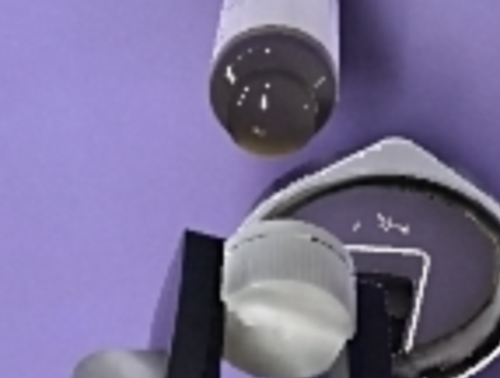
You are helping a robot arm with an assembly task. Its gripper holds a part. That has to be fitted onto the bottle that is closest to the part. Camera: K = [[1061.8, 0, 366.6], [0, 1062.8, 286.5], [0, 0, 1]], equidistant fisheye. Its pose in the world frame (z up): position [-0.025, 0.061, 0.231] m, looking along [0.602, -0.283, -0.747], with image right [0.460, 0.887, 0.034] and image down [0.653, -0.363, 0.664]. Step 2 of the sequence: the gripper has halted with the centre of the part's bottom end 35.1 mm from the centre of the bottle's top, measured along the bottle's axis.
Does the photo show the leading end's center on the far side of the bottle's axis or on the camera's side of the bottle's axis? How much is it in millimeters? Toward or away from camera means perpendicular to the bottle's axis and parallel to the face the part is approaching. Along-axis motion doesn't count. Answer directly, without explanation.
far side, 4.5 mm
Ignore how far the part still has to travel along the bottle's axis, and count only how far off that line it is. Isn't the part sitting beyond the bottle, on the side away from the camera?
Yes
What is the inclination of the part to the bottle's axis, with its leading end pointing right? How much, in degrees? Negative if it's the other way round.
0
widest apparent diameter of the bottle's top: 91 px
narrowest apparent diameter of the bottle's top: 76 px
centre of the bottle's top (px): [270, 121]
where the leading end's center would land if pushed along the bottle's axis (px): [289, 144]
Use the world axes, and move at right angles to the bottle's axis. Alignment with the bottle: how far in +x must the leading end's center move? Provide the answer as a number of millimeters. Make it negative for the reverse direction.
-5.7
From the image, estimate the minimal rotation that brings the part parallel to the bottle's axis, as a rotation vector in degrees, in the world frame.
[0, -1, 0]
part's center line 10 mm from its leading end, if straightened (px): [282, 317]
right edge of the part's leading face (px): [353, 275]
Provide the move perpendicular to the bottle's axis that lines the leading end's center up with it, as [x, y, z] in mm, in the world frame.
[-5.7, -0.5, 0.0]
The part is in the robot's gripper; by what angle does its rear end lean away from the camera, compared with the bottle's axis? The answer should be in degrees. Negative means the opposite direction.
+1
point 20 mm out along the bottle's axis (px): [266, 188]
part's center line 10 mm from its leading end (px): [282, 317]
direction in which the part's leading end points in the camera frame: [-0.04, -0.68, 0.73]
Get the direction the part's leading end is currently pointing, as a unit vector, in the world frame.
[-0.02, 0.01, -1.00]
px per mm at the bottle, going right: 5.6
